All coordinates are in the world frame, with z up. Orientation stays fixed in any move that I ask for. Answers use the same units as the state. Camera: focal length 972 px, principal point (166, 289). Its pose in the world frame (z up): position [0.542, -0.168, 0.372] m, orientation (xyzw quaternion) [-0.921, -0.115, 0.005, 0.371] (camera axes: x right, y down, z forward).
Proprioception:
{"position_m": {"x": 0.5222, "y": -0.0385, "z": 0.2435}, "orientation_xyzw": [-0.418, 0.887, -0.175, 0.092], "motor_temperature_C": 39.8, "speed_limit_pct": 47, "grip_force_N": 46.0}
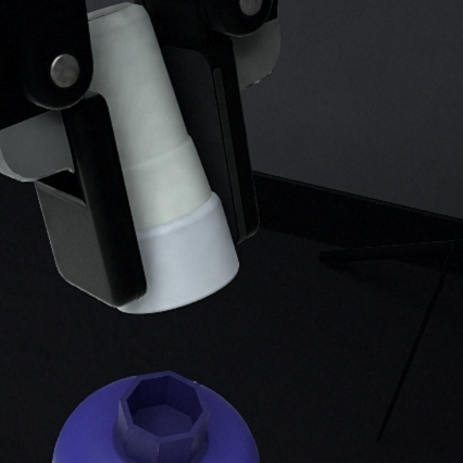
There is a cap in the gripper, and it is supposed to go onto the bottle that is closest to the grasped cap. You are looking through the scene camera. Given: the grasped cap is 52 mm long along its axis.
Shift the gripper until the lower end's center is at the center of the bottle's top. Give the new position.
{"x": 0.5230, "y": -0.0387, "z": 0.2055}
